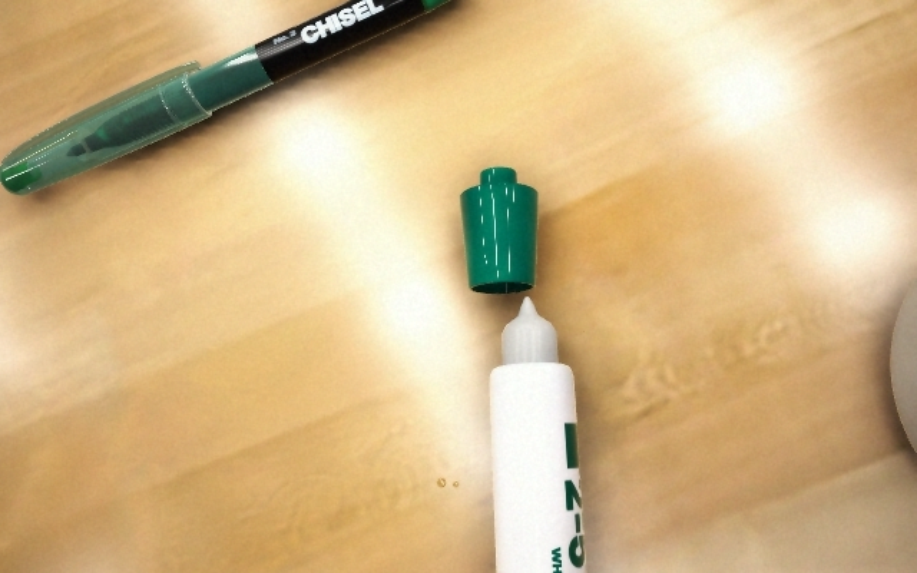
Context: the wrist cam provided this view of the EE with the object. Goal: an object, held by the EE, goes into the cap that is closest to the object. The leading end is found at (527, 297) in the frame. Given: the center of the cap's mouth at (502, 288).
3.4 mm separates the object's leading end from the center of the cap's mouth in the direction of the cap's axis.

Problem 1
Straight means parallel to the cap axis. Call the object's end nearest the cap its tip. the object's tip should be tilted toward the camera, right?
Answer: yes
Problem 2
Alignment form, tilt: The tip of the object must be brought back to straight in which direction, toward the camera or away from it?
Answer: The tip must be brought back 3° toward the camera.
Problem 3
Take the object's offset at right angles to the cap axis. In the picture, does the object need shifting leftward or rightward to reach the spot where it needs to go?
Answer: It needs shifting leftward.
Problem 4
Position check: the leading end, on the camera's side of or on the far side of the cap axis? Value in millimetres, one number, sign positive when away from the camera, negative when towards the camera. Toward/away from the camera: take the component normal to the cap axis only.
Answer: -5.9
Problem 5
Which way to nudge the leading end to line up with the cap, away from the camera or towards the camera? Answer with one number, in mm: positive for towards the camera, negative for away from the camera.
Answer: -5.9
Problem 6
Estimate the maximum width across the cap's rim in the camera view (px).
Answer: 61
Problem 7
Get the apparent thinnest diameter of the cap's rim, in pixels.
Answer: 11
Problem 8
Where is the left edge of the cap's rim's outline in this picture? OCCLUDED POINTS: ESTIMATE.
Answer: (471, 289)
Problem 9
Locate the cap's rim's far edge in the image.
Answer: (502, 293)
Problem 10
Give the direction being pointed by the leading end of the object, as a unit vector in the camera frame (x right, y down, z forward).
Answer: [-0.03, -0.97, 0.23]
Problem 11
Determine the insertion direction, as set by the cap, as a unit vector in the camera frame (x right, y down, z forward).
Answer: [-0.02, -0.98, 0.19]
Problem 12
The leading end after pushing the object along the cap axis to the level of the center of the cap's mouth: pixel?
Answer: (526, 282)
